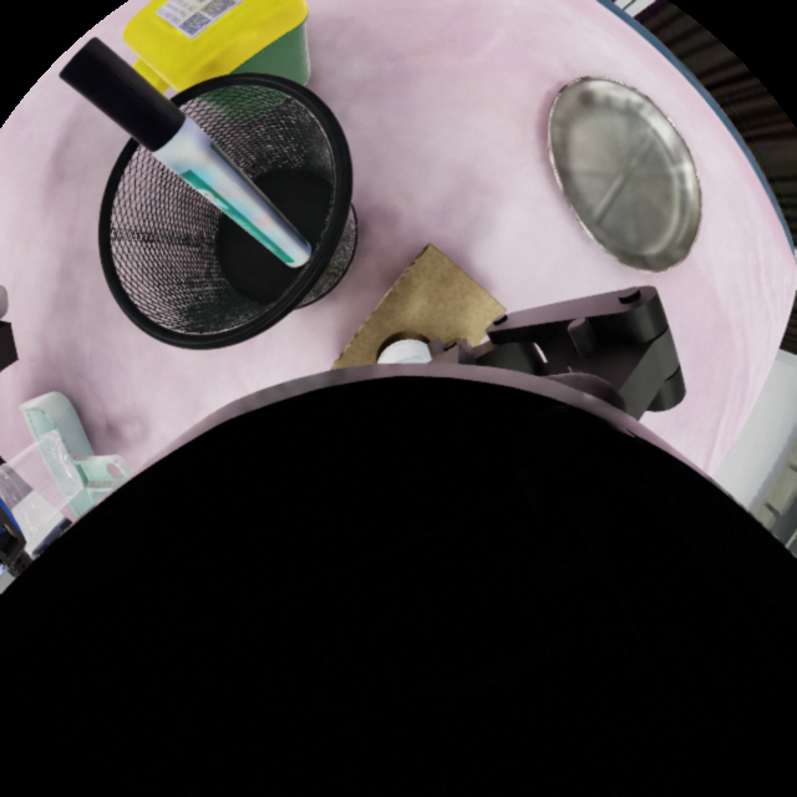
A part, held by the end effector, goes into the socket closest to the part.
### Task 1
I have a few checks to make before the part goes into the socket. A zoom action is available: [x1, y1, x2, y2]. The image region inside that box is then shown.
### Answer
[310, 310, 450, 450]
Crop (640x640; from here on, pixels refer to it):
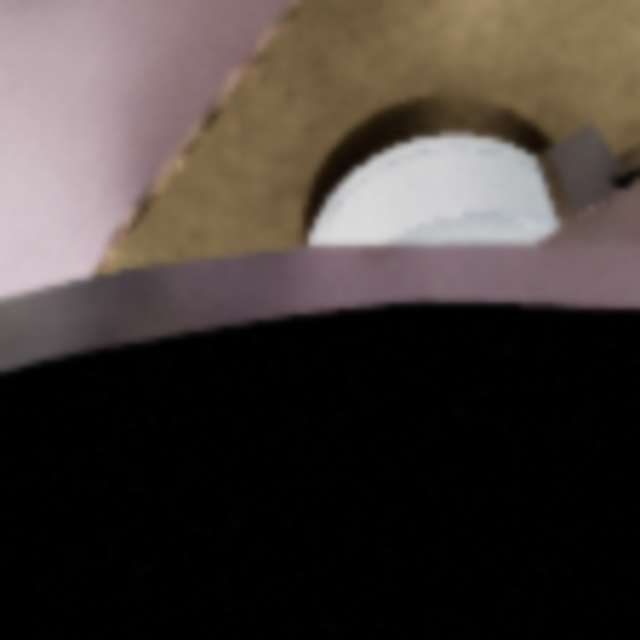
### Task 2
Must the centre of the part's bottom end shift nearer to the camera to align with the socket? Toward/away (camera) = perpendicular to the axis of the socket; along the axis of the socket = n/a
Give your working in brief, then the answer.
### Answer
Leading end at [449, 268], socket at [445, 236]
Gap along the axis ≈ 4.9 mm
Pushed straight in, it lands at [445, 256]
Its miss has a component of 19.5 px further from the camera
Scale that way ≈ 9.08 px/mm
Offset = 19.5 / 9.08 = 2.1 mm
Answer: yes
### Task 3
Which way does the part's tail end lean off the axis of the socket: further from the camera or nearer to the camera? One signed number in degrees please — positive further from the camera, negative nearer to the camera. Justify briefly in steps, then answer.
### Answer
If it were straight, the part would be seen about 16° from end-on
It's seen about 26° from end-on
Its tail end leans 26 - 16 = 10° further from the camera, so its leading end points nearer to the camera
Answer: 10
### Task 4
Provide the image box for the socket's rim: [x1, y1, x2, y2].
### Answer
[302, 96, 585, 370]
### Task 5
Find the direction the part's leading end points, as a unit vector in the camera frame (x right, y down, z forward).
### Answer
[-0.09, -0.51, 0.86]
